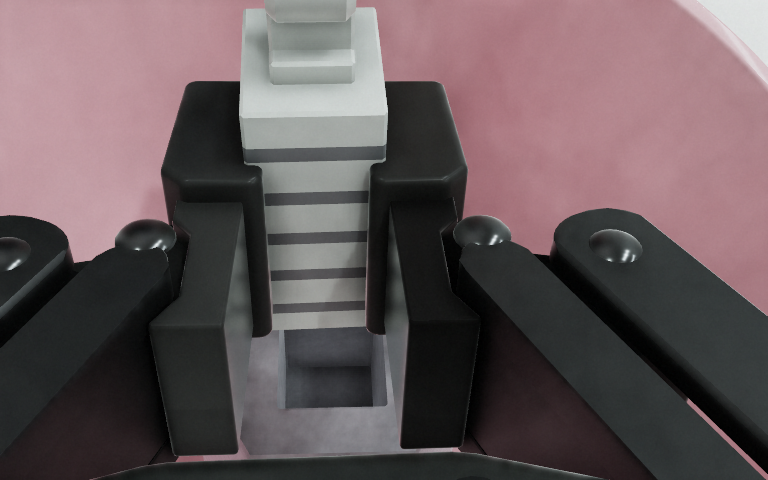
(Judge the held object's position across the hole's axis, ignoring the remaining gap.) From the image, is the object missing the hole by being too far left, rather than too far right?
Yes

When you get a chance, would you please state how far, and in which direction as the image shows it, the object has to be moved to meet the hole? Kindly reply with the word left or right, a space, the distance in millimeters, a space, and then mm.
right 1.7 mm

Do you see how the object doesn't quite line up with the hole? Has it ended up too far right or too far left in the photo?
It's ended up too far left.

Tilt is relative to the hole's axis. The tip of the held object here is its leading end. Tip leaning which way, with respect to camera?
Away from the camera.

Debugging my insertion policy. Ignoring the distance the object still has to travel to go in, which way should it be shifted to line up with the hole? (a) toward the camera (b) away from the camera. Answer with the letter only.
b

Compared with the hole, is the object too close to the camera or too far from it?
Too close
